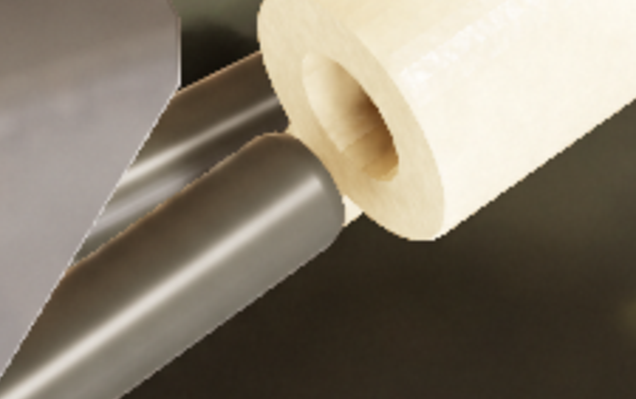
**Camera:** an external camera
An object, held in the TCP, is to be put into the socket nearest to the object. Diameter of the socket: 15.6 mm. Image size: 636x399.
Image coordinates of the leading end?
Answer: (308, 180)
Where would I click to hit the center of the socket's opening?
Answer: (349, 117)
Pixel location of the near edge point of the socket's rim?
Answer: (373, 100)
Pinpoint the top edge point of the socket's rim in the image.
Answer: (306, 54)
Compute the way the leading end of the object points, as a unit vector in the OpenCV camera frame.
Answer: [0.77, -0.53, 0.36]
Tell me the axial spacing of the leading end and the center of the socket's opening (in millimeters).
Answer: 8.3 mm
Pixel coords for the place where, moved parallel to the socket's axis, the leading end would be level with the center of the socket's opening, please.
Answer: (371, 137)
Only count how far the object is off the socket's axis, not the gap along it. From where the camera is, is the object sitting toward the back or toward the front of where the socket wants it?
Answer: front
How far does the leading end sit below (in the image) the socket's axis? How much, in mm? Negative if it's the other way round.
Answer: +3.0
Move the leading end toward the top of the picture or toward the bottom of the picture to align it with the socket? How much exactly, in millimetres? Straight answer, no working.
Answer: Up, 3.0 mm
